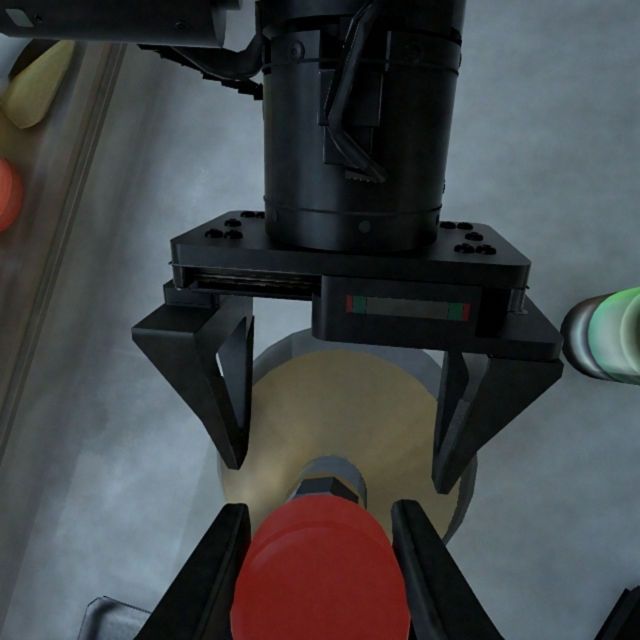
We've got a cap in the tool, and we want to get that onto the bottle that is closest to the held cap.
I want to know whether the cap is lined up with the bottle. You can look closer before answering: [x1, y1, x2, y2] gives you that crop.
[190, 330, 500, 640]
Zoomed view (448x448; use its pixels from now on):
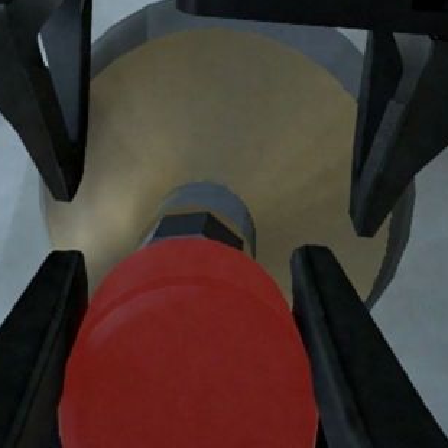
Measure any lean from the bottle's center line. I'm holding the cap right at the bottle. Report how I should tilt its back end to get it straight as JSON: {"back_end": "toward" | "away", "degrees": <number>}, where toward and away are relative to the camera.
{"back_end": "away", "degrees": 3}
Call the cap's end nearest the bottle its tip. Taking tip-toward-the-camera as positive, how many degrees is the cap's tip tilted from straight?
-3 degrees
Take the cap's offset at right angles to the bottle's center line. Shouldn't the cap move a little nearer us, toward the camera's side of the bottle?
No
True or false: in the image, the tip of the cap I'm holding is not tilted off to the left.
False
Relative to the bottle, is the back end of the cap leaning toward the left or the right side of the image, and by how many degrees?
Toward the right side, 6 degrees
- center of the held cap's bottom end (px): [188, 343]
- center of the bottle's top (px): [183, 297]
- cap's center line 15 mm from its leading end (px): [188, 397]
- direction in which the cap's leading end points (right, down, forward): [0.00, 0.08, 1.00]
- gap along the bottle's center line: 0.0368 m
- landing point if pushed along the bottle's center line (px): [209, 257]
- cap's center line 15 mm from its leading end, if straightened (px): [175, 399]
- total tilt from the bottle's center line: 7°
